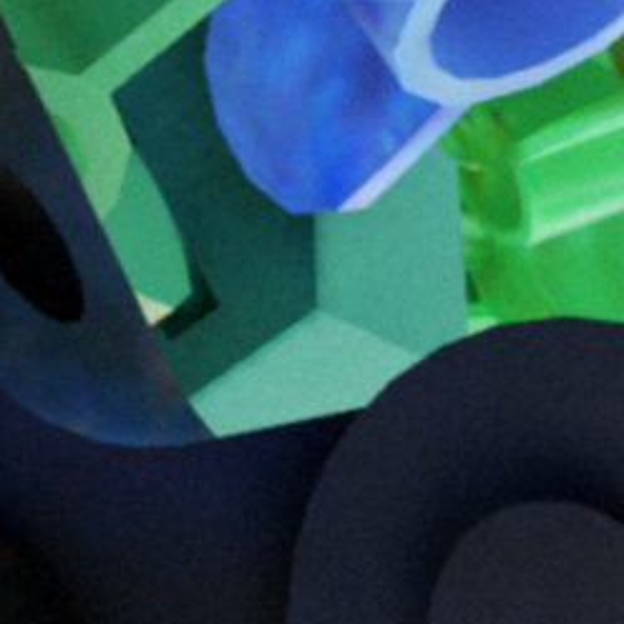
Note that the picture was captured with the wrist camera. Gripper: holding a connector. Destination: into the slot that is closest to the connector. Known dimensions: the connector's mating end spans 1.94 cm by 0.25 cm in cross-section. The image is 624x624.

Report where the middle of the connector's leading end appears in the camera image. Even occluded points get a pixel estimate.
(152, 224)
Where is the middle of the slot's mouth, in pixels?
(131, 198)
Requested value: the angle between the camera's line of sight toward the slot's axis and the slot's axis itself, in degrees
32°
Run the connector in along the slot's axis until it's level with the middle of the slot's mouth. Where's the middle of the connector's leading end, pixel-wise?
(273, 280)
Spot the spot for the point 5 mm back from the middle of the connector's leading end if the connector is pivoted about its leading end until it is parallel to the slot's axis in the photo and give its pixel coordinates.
(114, 206)
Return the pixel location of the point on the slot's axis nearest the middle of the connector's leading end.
(5, 137)
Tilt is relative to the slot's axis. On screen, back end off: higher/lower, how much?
Higher, 3°
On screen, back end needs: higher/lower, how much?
Lower, 3°
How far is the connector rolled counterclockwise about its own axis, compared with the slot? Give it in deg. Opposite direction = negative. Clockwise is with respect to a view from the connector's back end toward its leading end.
-1
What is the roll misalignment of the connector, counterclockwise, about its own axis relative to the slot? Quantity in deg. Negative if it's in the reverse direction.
-1
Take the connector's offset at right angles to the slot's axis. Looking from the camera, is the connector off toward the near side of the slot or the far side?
Near side
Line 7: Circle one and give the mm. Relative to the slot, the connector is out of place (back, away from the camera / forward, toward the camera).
Forward, toward the camera, 13 mm
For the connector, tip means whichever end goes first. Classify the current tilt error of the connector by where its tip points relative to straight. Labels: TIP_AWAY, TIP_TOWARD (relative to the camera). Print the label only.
TIP_TOWARD
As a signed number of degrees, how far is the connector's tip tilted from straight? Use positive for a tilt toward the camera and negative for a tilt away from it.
+5°
